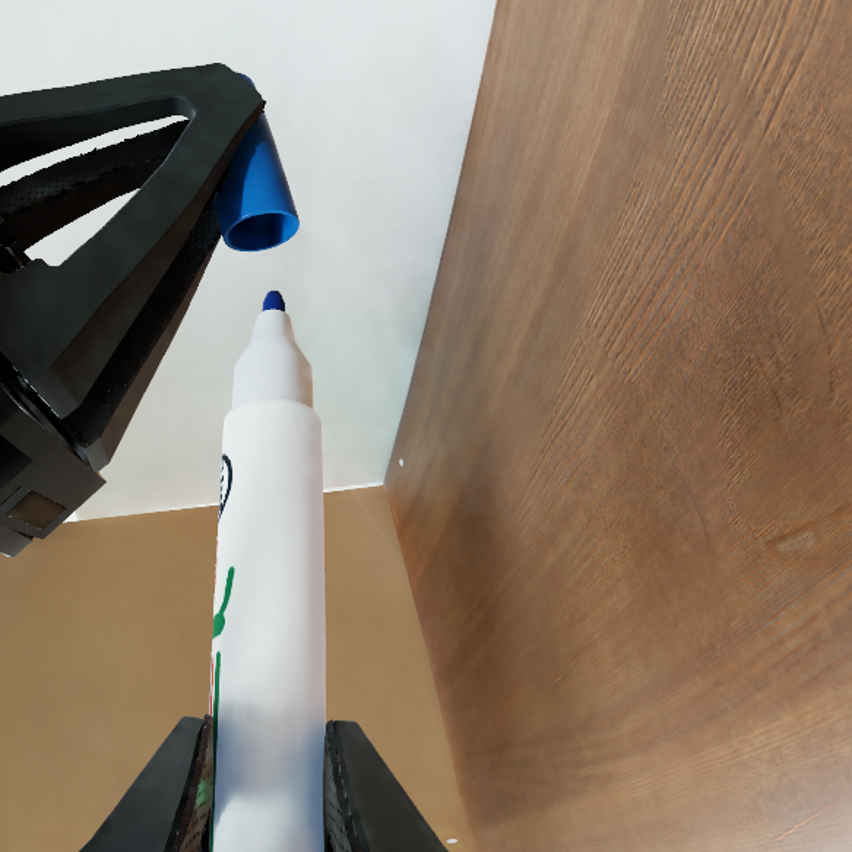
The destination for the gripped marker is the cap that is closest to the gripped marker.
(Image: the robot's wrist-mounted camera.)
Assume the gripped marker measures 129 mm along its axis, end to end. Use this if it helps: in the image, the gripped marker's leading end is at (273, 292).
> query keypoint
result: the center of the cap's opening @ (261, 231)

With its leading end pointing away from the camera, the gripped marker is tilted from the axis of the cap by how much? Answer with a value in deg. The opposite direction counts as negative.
17
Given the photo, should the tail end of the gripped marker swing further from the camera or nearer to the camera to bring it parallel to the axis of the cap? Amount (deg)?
Further, 17°
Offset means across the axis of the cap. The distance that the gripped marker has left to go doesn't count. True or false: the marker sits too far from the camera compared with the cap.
False
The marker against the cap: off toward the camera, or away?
toward the camera
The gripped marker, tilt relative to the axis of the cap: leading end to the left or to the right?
Right
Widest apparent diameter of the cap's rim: 69 px
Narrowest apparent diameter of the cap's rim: 34 px
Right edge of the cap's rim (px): (295, 223)
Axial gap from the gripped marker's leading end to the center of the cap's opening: 18 mm
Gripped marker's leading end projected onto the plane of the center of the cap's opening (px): (252, 211)
